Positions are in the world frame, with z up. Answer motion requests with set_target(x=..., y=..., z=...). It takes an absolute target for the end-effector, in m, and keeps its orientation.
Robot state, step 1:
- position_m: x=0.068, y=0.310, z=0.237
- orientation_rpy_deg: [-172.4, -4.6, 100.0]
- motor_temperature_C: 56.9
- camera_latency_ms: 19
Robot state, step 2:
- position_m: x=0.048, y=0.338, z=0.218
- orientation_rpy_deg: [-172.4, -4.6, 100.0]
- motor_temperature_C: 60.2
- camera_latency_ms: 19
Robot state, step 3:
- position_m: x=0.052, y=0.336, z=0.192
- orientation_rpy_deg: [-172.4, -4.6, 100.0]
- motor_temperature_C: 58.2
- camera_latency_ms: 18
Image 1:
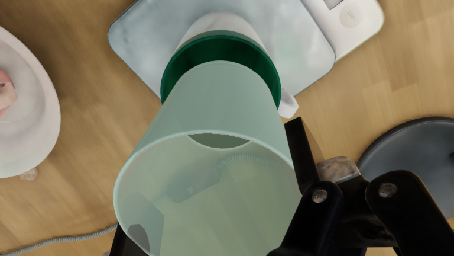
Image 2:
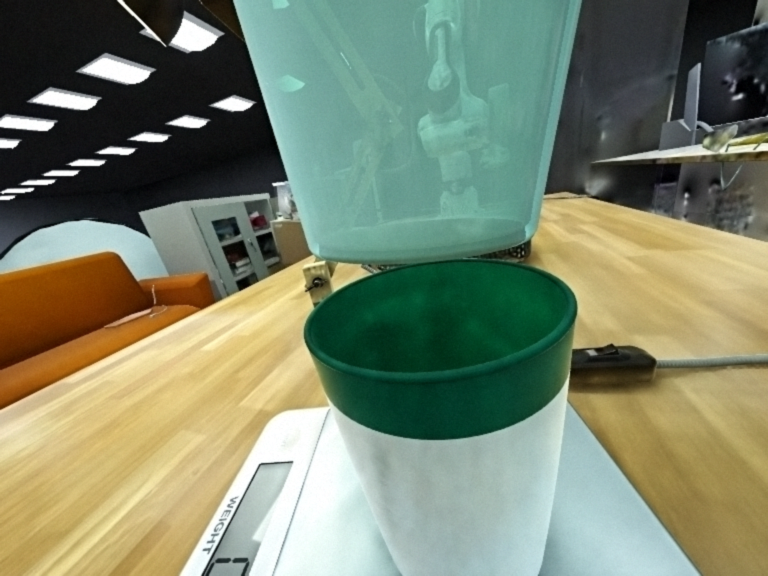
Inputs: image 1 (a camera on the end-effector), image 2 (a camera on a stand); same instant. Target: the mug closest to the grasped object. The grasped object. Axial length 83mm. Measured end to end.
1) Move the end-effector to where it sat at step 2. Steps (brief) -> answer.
Now at x=0.052, y=0.336, z=0.192
Move by x=-0.004, y=0.002, z=0.026
x: 0.052 - 0.004 = 0.048
y: 0.336 + 0.002 = 0.338
z: 0.192 + 0.026 = 0.218
Final answer: set_target(x=0.048, y=0.338, z=0.218)

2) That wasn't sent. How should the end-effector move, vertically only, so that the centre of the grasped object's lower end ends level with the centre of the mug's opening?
set_target(x=0.052, y=0.336, z=0.175)
